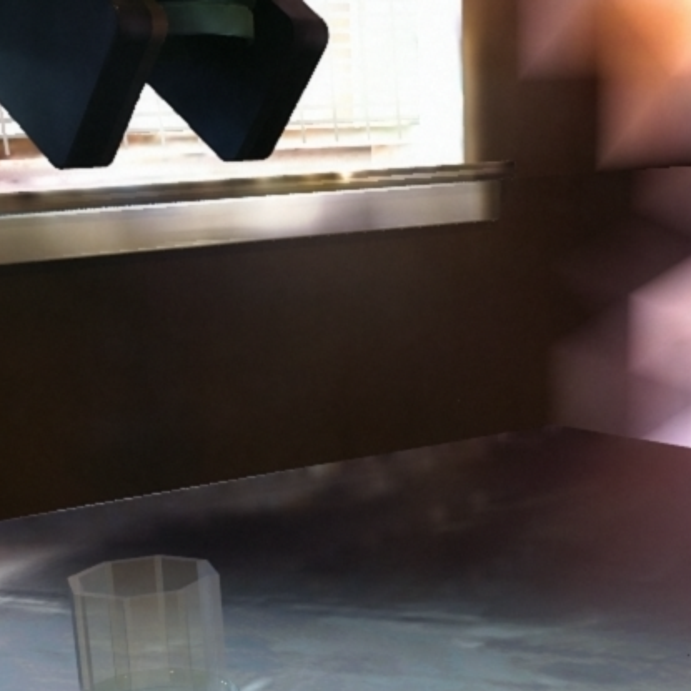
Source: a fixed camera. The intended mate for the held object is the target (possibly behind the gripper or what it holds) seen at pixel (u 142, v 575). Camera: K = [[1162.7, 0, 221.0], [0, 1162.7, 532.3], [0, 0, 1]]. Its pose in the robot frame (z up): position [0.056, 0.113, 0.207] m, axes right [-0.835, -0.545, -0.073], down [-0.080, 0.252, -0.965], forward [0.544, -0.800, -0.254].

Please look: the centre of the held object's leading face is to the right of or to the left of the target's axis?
Right
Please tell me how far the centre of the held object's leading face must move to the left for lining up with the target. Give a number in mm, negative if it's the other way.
8
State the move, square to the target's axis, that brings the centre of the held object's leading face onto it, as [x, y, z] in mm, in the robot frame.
[-1.2, 15.1, 0.0]
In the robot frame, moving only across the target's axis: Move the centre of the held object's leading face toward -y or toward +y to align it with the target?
+y
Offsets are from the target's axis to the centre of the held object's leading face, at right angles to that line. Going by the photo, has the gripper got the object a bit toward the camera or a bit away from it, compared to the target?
A bit away from the camera, 13 mm.
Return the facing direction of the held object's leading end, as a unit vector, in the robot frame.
[0.00, -0.01, -1.00]
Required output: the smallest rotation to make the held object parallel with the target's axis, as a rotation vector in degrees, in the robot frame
[0, 0, 0]
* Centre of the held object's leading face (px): (158, 51)
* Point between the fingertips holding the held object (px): (204, 102)
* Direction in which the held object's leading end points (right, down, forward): [0.08, 0.96, 0.26]
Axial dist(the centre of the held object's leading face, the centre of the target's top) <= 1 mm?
No
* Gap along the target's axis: 67 mm
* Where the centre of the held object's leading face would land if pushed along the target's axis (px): (198, 545)
